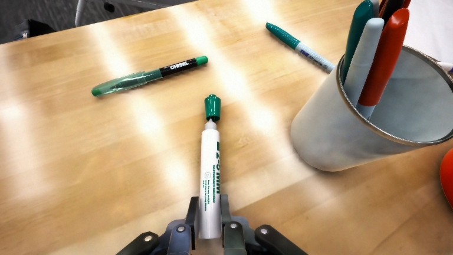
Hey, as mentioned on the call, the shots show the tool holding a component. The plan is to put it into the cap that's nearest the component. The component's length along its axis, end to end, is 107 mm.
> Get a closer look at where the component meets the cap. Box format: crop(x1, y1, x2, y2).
crop(150, 70, 250, 170)
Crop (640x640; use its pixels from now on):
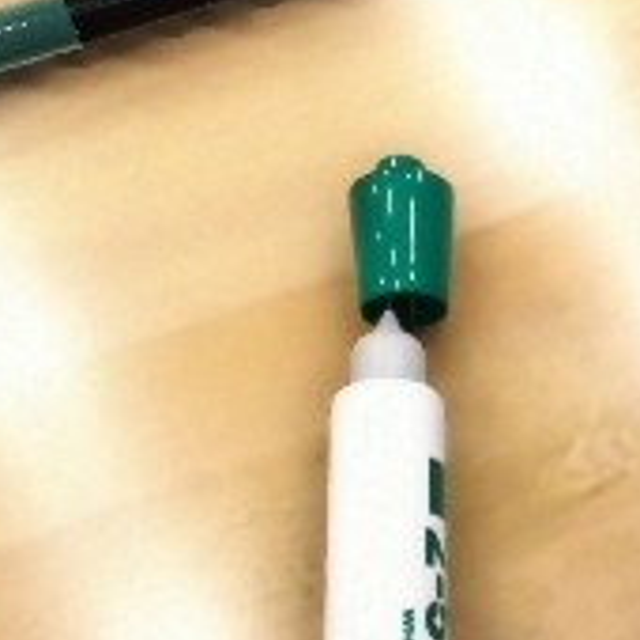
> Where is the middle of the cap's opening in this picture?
x=404, y=311
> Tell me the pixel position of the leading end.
x=388, y=310
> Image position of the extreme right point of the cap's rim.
x=446, y=310
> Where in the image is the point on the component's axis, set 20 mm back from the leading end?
x=387, y=427
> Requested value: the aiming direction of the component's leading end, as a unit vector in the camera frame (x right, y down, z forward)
[-0.03, -0.92, 0.40]
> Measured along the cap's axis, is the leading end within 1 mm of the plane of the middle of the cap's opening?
Yes
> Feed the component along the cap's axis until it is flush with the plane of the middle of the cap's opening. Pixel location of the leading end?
x=388, y=307
